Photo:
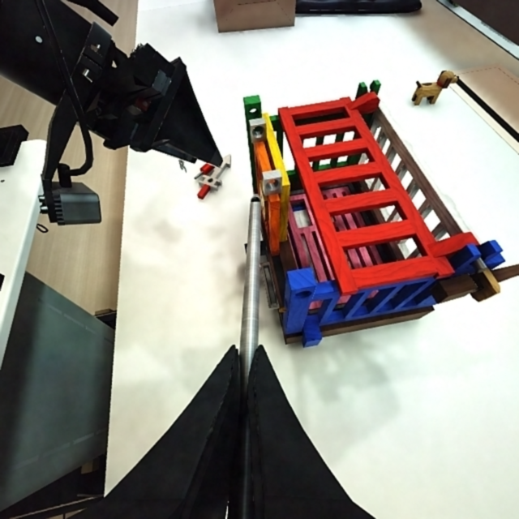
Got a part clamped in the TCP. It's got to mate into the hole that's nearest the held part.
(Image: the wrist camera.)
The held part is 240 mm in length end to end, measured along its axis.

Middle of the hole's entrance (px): (273, 185)
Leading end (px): (256, 196)
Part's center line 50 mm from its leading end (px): (253, 241)
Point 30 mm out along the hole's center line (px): (281, 216)
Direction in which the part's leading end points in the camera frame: [0.02, -0.72, 0.69]
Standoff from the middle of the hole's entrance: 6.0 mm
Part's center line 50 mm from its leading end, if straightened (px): (268, 252)
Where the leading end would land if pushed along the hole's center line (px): (254, 190)

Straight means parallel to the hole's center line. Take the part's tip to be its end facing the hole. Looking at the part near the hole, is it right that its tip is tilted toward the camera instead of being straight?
No

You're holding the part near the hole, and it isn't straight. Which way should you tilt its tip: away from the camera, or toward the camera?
toward

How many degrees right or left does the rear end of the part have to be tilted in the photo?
7° right.

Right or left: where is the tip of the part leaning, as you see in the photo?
right
